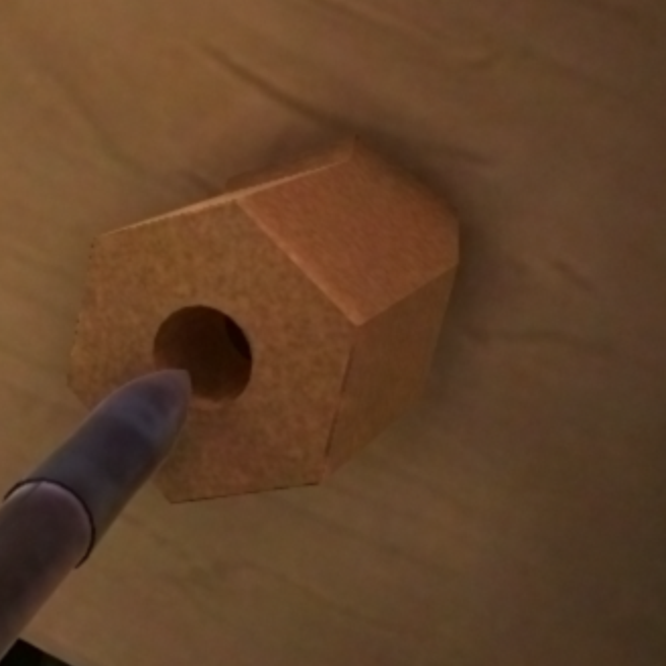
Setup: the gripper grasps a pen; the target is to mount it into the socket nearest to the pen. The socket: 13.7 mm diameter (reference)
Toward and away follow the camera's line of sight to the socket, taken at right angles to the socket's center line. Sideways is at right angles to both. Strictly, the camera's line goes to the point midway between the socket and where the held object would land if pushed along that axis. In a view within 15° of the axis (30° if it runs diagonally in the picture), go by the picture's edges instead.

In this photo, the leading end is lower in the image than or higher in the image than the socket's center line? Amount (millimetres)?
Lower, 0.9 mm
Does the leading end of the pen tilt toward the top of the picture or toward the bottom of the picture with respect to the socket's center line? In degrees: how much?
Up, 7°
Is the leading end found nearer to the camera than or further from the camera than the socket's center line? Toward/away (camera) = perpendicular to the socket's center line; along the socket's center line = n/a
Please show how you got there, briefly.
Leading end at (184, 374), socket at (201, 357)
Gap along the axis ≈ 2.4 mm
Pushed straight in, it lands at (192, 370)
Its miss has a component of 14.1 px further from the camera
Scale that way ≈ 6.94 px/mm
Offset = 14.1 / 6.94 = 2.0 mm
Final answer: Further
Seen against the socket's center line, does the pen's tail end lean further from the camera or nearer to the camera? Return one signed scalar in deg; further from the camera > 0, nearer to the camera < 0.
-7
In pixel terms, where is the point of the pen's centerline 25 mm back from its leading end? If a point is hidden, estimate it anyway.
(125, 439)
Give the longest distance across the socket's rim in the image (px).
107 px
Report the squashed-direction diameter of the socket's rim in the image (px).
95 px
